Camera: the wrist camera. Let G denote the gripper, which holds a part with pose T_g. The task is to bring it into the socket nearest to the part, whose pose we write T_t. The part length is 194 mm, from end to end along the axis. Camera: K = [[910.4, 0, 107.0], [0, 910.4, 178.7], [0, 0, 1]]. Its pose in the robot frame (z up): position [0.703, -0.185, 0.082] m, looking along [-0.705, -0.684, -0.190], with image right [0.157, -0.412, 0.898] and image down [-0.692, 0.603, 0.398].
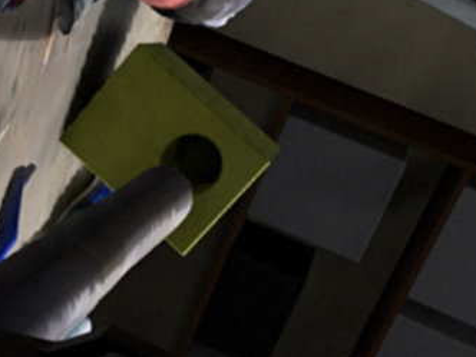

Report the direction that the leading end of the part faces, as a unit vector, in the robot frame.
[-0.51, -0.86, 0.00]
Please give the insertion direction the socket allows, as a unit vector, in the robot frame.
[-0.52, -0.85, 0.00]
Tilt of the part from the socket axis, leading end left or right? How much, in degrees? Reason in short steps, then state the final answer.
Leading end at x=160, y=196
50 mm back along its center line: x=112, y=237
If it were straight, that would be at x=113, y=234
The difference has a component of 1.9 px left
At about 4.26 px/mm, that's 1.9 / 4.26 = 0.4 mm
Its back end leans asin(0.4 / 50) = 0° that way
Final answer: 0°
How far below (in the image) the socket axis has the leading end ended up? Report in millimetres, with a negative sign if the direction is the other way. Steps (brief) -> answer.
Leading end at x=160, y=196, socket at x=190, y=164
Gap along the axis ≈ 33.6 mm
Pushed straight in, it lands at x=183, y=178
Its miss has a component of 13.7 px down in the image
Scale that way ≈ 3.15 px/mm
Offset = 13.7 / 3.15 = 4.3 mm
Final answer: +4.3
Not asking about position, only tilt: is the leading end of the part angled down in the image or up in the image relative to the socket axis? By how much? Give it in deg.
Up, 1°
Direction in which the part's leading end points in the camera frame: [0.28, -0.17, 0.95]
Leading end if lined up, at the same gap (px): x=167, y=181
